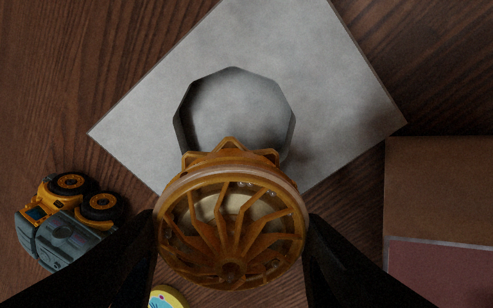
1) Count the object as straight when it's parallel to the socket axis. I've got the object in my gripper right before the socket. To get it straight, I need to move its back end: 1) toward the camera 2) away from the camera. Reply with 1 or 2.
1
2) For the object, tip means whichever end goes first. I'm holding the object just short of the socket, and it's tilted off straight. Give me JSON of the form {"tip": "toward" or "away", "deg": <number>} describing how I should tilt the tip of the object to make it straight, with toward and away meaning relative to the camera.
{"tip": "away", "deg": 3}
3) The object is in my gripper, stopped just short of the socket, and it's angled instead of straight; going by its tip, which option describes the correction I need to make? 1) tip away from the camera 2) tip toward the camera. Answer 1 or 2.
1
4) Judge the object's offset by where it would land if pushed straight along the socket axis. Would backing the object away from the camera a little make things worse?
Yes
